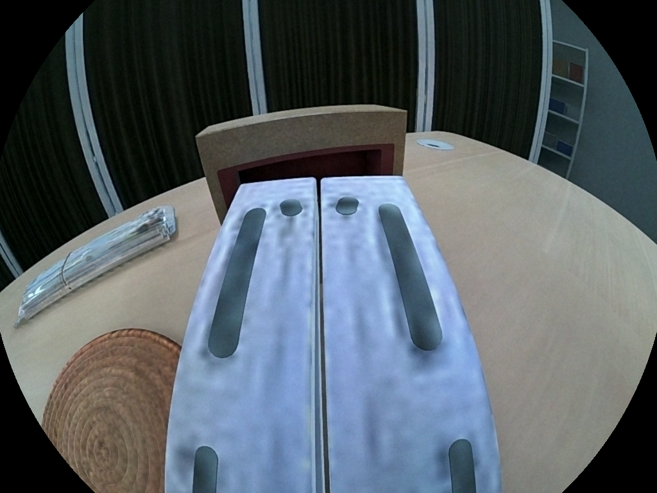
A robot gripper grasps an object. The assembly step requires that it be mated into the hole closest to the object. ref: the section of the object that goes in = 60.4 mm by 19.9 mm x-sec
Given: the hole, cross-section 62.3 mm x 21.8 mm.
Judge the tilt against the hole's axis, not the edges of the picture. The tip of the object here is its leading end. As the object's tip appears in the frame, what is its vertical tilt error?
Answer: Tip tilted up
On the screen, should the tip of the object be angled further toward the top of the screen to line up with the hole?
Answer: No
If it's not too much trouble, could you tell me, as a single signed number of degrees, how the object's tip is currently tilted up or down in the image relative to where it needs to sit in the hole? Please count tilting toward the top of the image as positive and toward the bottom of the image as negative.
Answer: +9°
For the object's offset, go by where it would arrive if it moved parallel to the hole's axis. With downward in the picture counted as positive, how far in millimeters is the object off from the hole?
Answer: +3 mm
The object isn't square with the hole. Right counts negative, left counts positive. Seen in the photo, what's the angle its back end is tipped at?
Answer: 15°
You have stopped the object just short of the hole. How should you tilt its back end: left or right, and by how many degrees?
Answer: Right, 15°
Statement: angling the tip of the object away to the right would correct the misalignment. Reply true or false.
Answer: false
